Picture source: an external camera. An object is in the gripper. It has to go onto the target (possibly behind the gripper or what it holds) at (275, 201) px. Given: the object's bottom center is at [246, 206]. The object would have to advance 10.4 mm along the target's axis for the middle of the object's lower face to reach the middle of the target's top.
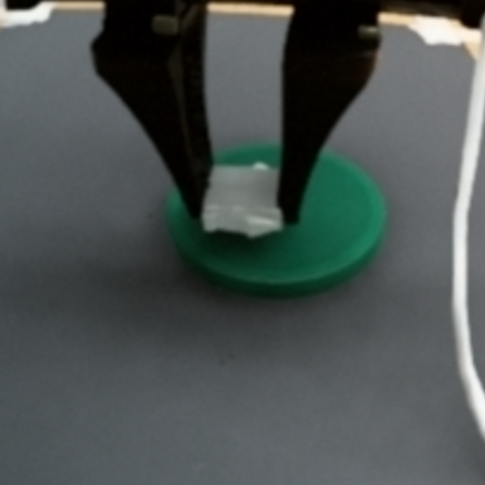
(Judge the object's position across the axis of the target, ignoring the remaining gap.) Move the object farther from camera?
Yes

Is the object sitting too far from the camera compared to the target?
No

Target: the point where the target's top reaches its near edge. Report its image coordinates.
[282, 283]

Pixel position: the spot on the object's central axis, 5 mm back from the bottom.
[245, 196]

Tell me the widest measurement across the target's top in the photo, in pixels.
219 px

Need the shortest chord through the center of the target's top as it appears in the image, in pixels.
140 px

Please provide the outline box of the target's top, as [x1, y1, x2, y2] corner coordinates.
[166, 143, 385, 283]

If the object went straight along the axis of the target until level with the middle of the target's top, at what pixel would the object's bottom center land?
[248, 229]

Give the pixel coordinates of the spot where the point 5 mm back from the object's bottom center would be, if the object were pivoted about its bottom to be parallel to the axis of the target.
[246, 195]

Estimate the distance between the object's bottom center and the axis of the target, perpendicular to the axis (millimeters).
19.3 mm
